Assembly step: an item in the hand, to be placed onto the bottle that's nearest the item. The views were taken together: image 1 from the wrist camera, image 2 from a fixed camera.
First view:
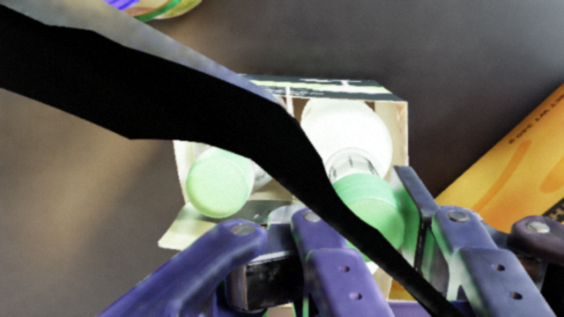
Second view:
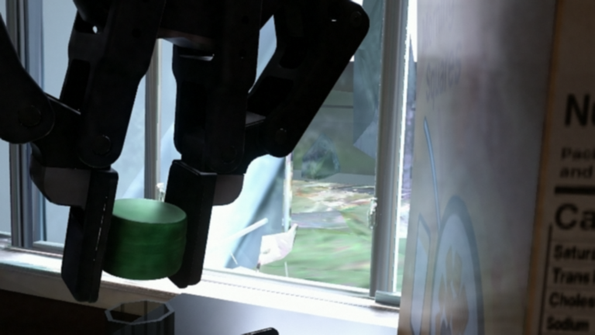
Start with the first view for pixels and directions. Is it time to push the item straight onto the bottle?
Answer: No. Tilt the item's back end 10° nearer to the camera, pivoting on its leading end. Then guide it straight on.
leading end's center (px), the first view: (359, 204)
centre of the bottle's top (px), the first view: (356, 191)
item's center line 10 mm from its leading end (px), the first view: (363, 219)
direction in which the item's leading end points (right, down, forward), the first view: [0.00, -0.40, 0.92]
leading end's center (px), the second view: (138, 263)
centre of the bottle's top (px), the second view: (139, 311)
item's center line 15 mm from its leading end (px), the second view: (144, 217)
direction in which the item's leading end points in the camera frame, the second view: [-0.18, 0.96, 0.20]
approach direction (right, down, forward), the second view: [-0.04, 0.99, 0.11]
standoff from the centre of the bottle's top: 15.0 mm
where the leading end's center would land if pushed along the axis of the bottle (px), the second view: (138, 311)
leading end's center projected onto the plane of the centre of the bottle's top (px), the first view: (355, 191)
